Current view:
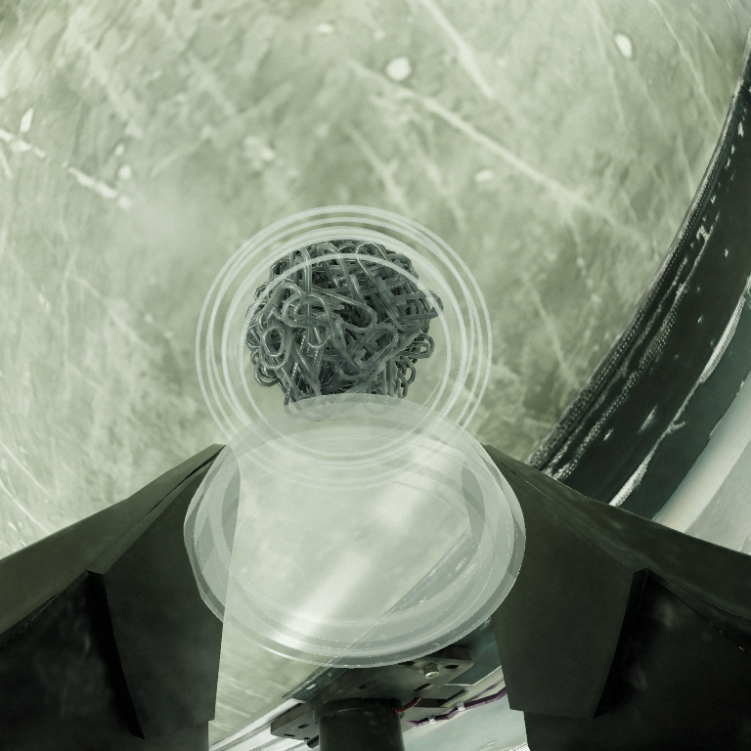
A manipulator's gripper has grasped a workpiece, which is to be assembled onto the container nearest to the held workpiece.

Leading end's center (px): (354, 538)
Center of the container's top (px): (346, 364)
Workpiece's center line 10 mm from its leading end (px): (355, 575)
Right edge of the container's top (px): (469, 351)
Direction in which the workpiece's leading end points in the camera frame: [-0.07, -0.28, 0.96]
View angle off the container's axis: 19 deg
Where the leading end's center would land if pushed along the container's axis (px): (348, 489)
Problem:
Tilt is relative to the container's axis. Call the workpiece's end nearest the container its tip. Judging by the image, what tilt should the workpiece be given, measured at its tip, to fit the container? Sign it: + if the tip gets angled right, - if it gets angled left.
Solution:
-3°
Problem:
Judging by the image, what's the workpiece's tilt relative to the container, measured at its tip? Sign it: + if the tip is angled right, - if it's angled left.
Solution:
3°
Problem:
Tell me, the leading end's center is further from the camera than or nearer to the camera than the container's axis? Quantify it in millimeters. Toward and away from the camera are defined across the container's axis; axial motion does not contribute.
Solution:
29.0 mm further
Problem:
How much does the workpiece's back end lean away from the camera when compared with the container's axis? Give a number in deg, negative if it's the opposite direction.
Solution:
-4
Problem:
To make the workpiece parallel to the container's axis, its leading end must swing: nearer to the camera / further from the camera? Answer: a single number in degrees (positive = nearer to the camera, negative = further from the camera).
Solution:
4
